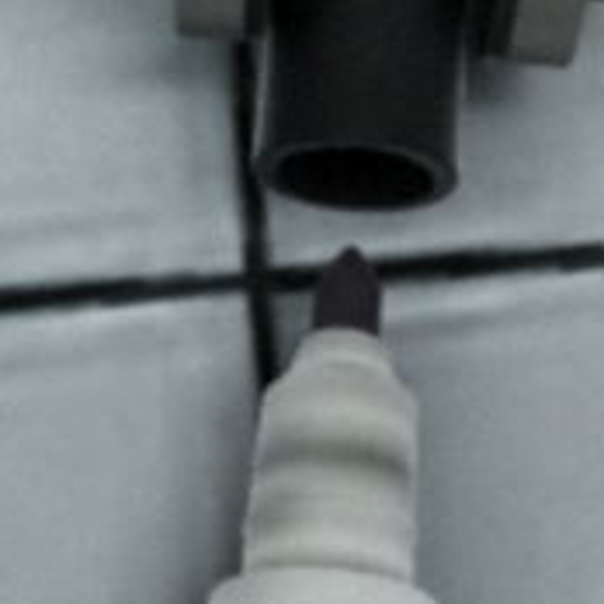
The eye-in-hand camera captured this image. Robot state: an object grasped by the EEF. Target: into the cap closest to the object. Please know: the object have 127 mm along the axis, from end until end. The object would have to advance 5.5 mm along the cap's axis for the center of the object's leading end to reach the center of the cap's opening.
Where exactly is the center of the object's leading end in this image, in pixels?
(351, 249)
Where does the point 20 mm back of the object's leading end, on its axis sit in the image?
(331, 513)
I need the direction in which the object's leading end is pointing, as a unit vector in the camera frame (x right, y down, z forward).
[0.04, -0.79, 0.61]
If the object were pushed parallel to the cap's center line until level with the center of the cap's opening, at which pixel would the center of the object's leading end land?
(356, 179)
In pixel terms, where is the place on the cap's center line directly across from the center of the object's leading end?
(349, 247)
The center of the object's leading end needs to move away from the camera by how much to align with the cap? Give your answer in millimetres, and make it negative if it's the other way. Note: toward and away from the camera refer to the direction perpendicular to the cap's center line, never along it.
-0.3
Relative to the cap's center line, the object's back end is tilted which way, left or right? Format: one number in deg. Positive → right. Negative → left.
0
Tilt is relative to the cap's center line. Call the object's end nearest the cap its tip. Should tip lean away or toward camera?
toward
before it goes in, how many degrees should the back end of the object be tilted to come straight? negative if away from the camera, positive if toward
-10°
